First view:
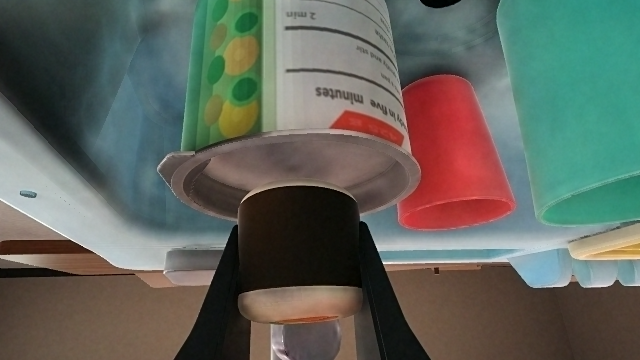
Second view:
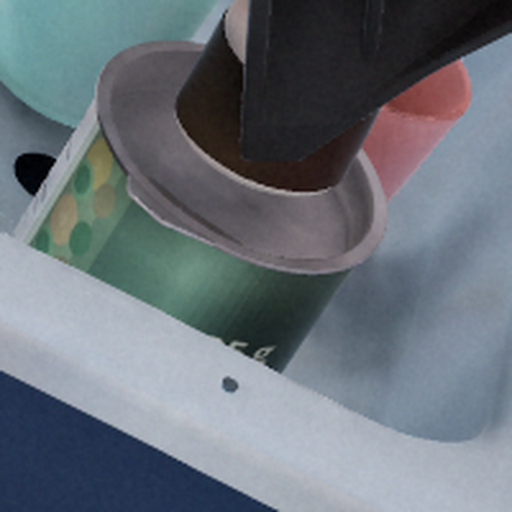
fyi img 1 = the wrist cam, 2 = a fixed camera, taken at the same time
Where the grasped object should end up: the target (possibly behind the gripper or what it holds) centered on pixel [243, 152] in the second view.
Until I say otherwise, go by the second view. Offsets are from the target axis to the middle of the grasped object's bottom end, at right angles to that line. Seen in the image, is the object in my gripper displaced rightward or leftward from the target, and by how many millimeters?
Rightward, 2 mm
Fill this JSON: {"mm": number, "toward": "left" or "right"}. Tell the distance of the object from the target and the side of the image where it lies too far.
{"mm": 2, "toward": "right"}
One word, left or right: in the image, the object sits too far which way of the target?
right
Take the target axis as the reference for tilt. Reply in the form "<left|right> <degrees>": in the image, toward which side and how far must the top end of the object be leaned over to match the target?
right 2.5
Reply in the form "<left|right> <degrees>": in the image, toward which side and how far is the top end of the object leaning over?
left 2.5
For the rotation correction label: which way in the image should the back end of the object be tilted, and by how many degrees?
Right, 2.5°
